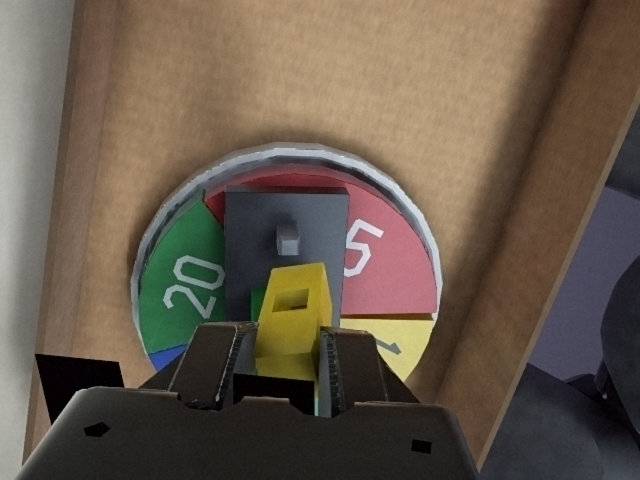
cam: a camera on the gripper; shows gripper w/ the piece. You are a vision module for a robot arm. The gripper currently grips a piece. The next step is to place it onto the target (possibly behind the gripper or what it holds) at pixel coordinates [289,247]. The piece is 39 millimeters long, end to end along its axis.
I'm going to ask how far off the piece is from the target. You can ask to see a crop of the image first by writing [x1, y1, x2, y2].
[240, 220, 400, 380]
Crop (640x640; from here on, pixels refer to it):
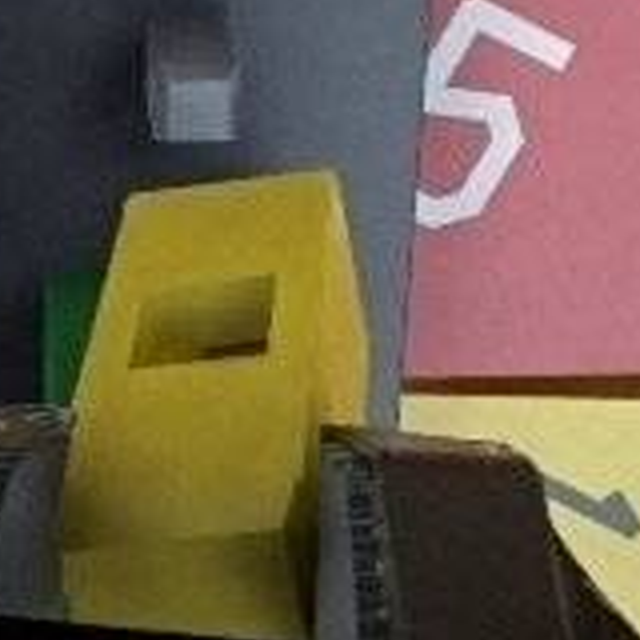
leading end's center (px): (249, 271)
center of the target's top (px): (197, 111)
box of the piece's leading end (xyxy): [127, 166, 369, 372]
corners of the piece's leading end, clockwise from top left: (127, 192), (335, 166), (369, 348), (168, 372)
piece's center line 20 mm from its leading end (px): (223, 436)
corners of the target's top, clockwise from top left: (161, 76), (236, 76), (233, 146), (159, 145)
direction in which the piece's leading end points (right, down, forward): [0.05, -0.42, 0.91]
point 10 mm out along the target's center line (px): (207, 163)
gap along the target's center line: 26.5 mm
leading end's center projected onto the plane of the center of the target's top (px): (217, 120)
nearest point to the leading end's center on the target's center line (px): (227, 261)
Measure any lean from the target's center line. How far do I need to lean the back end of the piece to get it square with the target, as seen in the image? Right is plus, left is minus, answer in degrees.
10°
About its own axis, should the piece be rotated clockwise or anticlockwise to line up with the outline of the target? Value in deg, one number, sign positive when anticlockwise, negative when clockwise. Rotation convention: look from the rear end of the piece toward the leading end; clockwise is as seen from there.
-13
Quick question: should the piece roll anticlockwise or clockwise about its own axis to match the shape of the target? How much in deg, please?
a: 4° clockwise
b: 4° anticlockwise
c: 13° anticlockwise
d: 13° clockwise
d
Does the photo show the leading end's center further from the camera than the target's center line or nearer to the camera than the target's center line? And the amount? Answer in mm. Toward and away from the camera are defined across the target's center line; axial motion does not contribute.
1.1 mm further
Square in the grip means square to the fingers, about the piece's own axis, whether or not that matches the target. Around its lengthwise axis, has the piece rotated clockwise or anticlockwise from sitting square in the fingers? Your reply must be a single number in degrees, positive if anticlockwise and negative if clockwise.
13
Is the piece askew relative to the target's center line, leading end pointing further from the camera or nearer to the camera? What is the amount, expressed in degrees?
1° nearer
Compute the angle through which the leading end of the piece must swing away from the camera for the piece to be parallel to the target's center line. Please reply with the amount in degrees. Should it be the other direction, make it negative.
1
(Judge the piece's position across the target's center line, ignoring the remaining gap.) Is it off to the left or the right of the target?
right
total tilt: 10°
